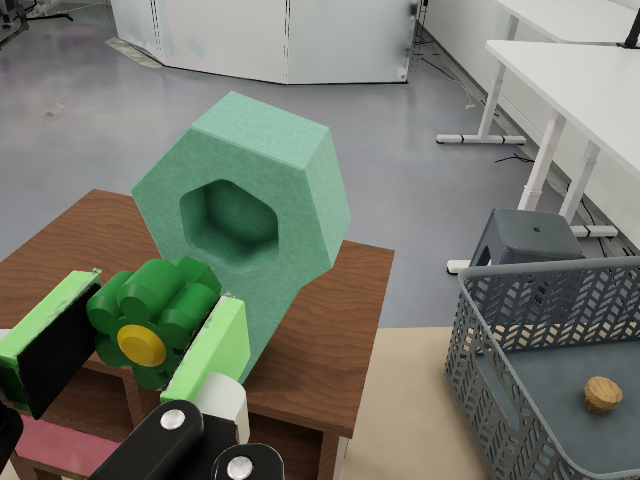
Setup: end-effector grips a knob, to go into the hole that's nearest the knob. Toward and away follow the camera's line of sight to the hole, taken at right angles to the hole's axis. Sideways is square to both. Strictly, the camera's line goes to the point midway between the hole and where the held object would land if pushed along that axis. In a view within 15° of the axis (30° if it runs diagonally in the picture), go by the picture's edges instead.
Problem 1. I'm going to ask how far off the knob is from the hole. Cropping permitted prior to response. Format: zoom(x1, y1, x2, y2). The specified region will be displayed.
zoom(60, 130, 390, 460)
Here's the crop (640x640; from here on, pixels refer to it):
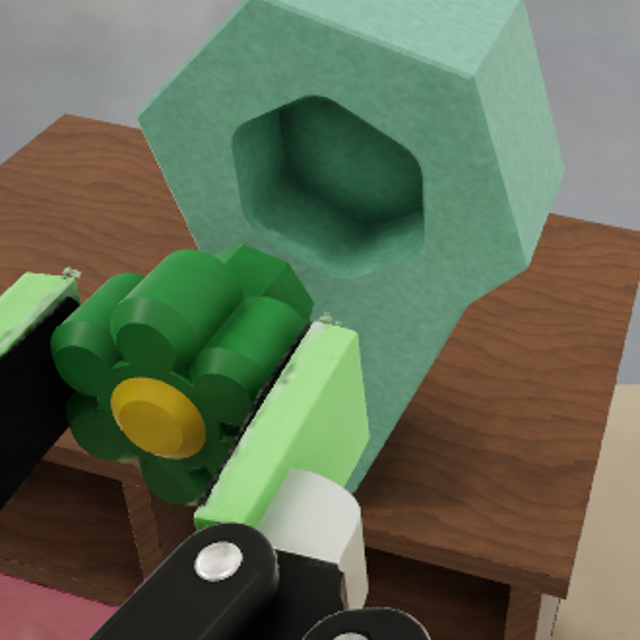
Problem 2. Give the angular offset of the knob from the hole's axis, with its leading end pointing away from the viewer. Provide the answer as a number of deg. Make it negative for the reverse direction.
4
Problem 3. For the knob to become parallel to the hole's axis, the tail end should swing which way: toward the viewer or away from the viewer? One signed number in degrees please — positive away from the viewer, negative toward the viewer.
4
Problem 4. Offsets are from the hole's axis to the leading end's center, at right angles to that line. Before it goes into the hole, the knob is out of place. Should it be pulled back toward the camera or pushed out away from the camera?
Pulled back
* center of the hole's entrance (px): [328, 192]
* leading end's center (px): [256, 297]
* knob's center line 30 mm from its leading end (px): [165, 410]
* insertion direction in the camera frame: [0.25, -0.55, 0.80]
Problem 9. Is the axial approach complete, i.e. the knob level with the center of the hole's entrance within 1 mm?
no
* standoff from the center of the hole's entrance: 30.9 mm
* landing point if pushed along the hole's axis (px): [326, 200]
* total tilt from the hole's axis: 5°
